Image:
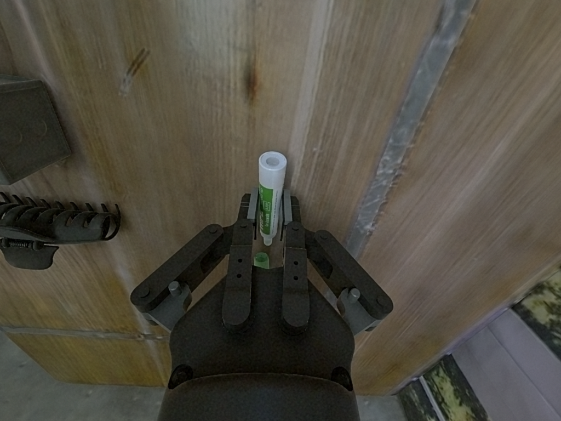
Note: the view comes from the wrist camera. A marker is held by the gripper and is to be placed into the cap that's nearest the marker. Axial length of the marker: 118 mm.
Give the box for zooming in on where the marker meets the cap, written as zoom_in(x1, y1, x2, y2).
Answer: zoom_in(220, 200, 320, 300)
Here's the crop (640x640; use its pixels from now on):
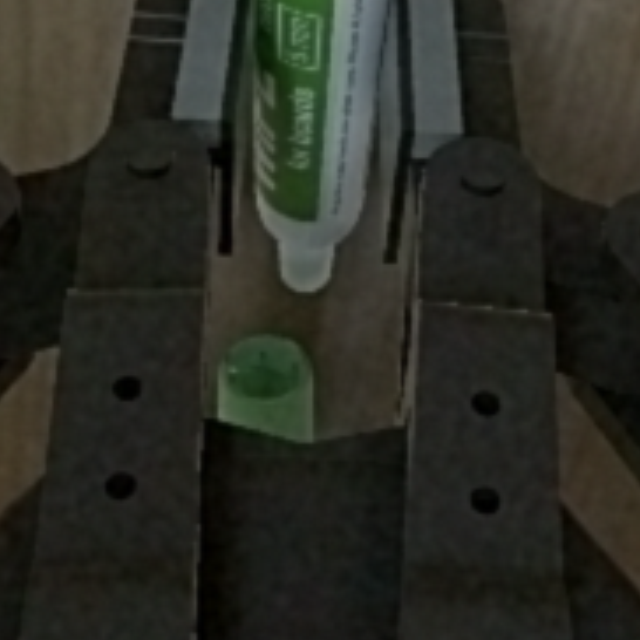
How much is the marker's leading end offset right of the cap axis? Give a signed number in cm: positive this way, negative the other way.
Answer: 0.53
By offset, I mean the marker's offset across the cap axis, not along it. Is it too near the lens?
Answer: No
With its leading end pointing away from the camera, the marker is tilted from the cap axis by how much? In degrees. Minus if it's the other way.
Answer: 18
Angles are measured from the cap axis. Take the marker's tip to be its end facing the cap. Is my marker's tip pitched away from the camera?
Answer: Yes.
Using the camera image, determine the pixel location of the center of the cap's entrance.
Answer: (265, 368)
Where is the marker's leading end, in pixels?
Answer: (298, 291)
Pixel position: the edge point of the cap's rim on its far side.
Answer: (266, 339)
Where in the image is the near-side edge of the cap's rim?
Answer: (264, 399)
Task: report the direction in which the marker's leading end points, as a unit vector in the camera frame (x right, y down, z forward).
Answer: [-0.08, 0.59, 0.80]
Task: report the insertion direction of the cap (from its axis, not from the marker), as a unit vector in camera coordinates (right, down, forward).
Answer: [-0.05, 0.81, 0.58]
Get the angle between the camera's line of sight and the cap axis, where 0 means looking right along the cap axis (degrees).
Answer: 43
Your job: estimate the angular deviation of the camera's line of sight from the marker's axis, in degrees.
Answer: 28
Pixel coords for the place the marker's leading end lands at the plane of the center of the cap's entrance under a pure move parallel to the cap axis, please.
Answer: (297, 349)
